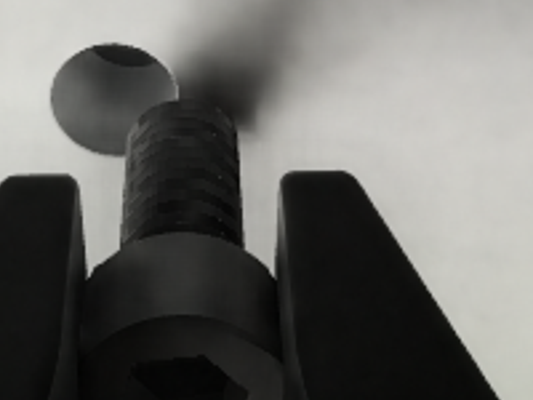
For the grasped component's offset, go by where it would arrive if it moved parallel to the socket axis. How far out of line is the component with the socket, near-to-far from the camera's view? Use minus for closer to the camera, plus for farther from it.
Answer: +1 mm

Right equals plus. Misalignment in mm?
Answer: 5 mm

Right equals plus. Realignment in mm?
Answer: -5 mm

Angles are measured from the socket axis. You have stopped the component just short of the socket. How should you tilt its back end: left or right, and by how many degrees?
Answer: Left, 3.0°

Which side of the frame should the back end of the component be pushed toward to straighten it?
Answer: Left
